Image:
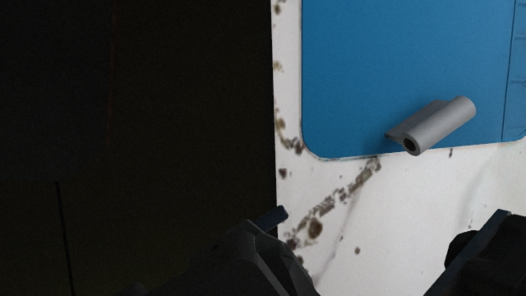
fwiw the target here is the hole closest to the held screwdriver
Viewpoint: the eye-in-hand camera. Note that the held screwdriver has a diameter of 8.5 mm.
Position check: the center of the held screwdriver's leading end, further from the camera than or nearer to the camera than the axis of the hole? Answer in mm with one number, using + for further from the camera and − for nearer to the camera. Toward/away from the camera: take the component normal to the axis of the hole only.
-8.1
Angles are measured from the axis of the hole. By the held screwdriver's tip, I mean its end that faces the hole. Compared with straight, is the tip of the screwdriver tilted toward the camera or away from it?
The tip is tilted 12° toward the camera.
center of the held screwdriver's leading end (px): (285, 210)
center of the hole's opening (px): (409, 144)
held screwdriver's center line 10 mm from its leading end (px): (270, 220)
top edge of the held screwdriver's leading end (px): (281, 203)
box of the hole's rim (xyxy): [403, 138, 415, 151]
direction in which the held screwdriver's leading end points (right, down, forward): [0.84, -0.54, -0.01]
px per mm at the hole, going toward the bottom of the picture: 1.7
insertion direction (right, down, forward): [0.83, -0.52, 0.20]
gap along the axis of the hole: 89.0 mm
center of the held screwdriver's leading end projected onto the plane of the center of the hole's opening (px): (405, 128)
